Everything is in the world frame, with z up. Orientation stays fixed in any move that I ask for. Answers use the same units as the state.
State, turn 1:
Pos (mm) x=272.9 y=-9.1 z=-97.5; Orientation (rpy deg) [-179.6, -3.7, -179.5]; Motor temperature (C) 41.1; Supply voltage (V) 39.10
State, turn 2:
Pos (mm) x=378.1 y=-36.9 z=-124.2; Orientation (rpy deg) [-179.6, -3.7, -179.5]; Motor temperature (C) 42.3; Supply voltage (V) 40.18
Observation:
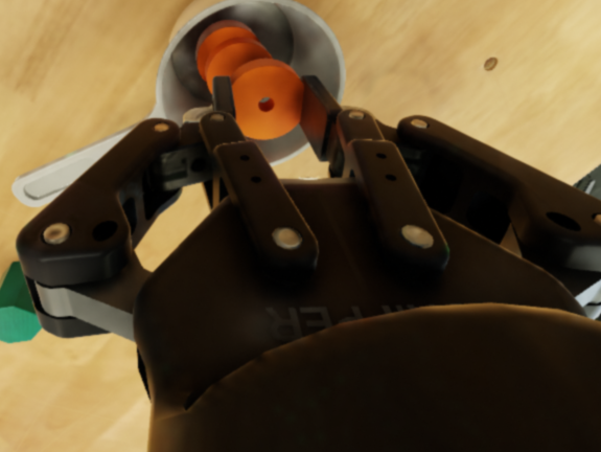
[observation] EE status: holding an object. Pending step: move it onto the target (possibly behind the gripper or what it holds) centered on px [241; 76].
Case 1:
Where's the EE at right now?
x=378.1 y=-36.9 z=-124.2

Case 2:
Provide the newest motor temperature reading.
42.3 C

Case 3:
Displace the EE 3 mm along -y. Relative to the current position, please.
x=0.0 y=-3.0 z=0.0

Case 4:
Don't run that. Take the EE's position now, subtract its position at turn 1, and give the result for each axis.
x=105.2 y=-27.8 z=-26.7
